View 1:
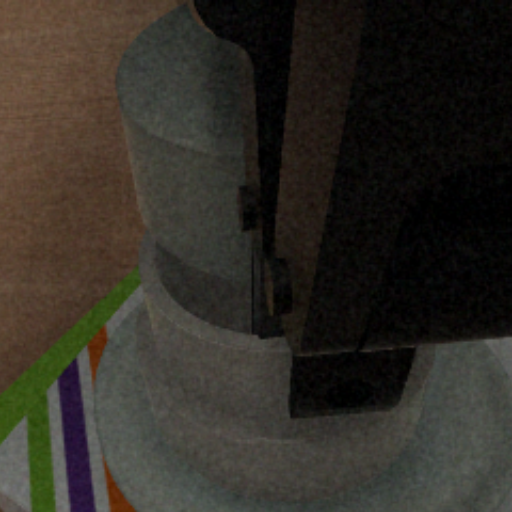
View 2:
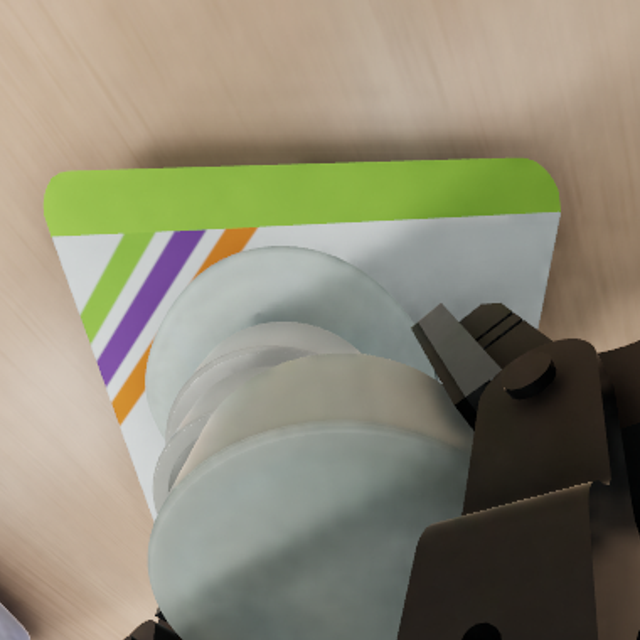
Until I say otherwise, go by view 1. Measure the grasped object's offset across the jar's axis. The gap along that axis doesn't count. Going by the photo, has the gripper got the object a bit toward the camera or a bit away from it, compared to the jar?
A bit away from the camera, 14 mm.

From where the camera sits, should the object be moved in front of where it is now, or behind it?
in front

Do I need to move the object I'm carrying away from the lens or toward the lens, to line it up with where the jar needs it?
I need to move it toward the lens.

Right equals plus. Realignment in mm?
-3 mm

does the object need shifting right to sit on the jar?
no

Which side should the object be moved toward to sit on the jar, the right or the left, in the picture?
left
